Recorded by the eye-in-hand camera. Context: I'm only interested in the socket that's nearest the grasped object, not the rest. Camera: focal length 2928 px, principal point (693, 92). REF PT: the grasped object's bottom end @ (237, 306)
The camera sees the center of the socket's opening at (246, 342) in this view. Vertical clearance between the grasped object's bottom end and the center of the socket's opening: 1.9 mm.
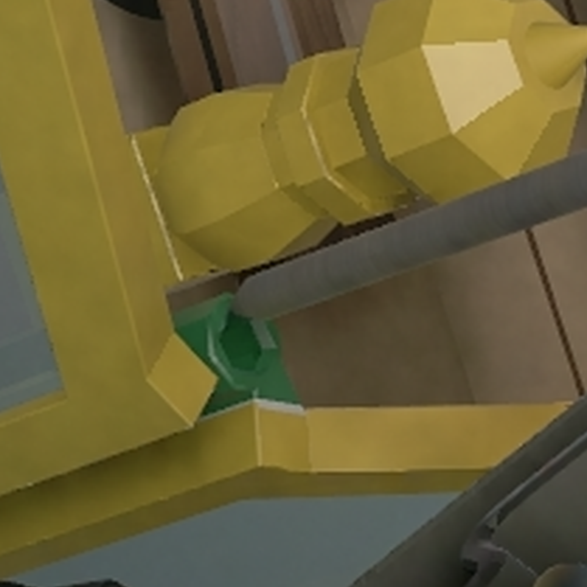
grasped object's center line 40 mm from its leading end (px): (502, 209)
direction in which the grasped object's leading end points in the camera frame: [-0.62, 0.24, 0.75]
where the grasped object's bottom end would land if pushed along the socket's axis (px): (222, 311)
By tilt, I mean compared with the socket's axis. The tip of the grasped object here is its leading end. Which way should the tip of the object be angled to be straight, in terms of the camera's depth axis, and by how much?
Toward the camera, 16°
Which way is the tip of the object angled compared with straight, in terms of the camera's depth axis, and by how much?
Away from the camera, 16°
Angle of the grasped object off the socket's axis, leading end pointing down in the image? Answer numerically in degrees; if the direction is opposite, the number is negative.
0
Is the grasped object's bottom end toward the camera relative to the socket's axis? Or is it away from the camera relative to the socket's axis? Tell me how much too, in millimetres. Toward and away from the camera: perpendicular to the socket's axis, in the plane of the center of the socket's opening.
toward, 1.6 mm
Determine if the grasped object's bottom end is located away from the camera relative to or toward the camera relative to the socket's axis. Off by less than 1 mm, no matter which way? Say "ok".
toward
